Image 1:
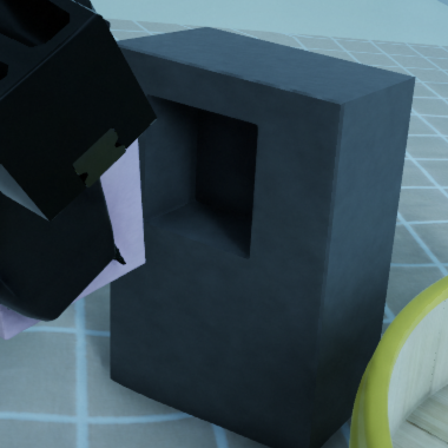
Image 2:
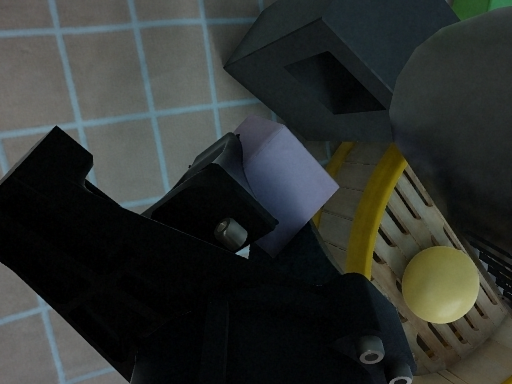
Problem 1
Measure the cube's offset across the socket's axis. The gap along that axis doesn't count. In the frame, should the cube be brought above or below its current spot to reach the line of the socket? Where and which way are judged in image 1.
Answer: Below
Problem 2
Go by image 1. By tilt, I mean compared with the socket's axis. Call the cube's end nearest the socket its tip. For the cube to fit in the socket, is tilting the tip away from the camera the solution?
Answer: Yes
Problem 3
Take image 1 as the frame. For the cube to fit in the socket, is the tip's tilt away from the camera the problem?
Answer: No
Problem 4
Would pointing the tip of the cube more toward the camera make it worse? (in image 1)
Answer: Yes
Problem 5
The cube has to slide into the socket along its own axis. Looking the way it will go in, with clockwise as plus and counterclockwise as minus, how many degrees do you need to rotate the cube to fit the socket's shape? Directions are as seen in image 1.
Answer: -4°
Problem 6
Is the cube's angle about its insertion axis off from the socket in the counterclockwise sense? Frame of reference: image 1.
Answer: No.
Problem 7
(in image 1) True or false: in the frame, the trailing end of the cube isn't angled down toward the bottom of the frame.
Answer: False
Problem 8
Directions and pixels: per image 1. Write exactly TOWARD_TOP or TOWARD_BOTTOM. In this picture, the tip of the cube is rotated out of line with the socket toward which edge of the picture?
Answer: TOWARD_TOP
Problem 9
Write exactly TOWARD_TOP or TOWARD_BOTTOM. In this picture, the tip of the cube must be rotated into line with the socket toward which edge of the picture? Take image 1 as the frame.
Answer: TOWARD_BOTTOM
